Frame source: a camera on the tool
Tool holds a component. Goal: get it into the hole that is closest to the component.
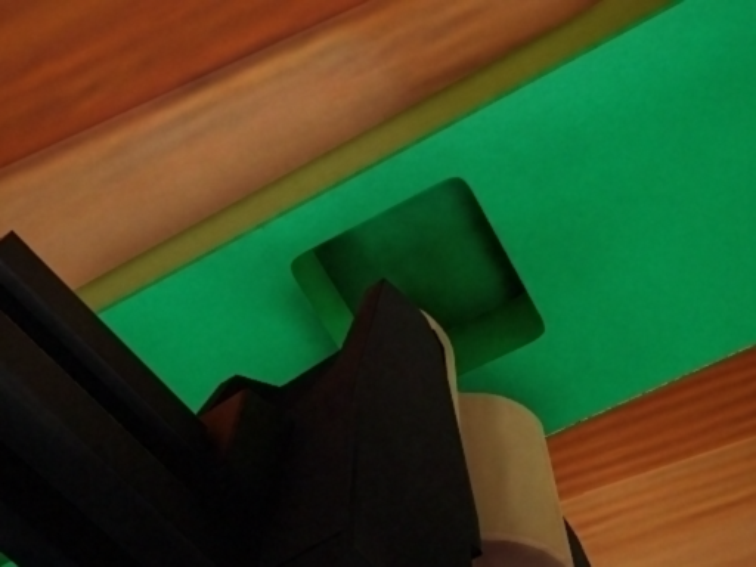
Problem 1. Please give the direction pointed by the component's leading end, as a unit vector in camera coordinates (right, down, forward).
[0.04, -0.45, 0.89]

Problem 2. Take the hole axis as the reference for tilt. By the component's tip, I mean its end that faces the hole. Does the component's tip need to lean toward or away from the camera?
It needs to lean away from the camera.

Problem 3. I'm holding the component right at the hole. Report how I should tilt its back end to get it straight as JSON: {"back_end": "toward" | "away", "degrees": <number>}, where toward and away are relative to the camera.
{"back_end": "toward", "degrees": 4.0}

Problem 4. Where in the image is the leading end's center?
(409, 419)

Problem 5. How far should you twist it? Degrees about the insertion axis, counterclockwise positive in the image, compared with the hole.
-14.3

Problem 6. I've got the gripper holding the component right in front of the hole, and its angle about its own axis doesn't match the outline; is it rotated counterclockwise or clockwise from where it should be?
It's rotated 14.3° counterclockwise from where it should be.

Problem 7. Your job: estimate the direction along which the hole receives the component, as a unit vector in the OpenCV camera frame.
[0.02, -0.39, 0.92]

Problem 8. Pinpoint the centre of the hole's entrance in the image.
(419, 298)

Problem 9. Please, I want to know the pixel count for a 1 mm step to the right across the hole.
7.5

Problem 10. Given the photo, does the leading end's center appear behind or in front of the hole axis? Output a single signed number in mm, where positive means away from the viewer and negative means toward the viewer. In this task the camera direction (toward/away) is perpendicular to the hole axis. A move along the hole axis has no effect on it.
+11.5

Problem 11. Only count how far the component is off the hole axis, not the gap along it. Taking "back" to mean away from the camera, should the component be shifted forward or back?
forward

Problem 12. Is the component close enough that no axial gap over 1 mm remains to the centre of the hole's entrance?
no

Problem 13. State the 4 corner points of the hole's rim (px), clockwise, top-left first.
(284, 262), (463, 169), (549, 334), (380, 413)
